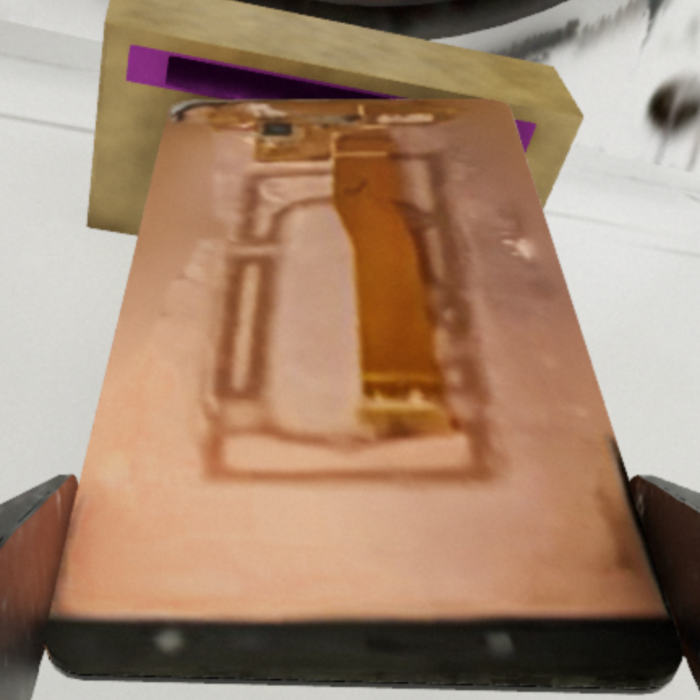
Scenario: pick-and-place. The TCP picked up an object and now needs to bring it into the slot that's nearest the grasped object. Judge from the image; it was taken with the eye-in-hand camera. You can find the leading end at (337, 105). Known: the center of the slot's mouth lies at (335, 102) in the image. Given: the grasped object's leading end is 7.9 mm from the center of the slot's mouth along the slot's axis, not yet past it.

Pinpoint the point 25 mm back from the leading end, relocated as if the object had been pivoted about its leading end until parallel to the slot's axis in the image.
(347, 157)
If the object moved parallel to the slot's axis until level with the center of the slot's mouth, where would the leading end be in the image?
(334, 90)
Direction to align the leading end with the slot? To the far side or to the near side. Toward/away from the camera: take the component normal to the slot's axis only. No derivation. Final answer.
Far side
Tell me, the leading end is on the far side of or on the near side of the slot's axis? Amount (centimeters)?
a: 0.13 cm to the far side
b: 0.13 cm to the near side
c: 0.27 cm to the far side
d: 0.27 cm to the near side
d
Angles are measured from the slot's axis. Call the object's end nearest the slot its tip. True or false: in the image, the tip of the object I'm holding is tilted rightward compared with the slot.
True
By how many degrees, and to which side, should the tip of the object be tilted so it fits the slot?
4° to the left
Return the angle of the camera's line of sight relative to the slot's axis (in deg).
23
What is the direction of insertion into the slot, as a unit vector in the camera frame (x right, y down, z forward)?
[-0.02, -0.71, 0.70]
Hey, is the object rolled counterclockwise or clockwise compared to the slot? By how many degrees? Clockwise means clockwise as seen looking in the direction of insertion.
12° counterclockwise
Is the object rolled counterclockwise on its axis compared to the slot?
Yes
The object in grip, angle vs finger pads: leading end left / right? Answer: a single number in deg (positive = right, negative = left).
+1
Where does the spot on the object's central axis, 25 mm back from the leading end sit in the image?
(339, 159)
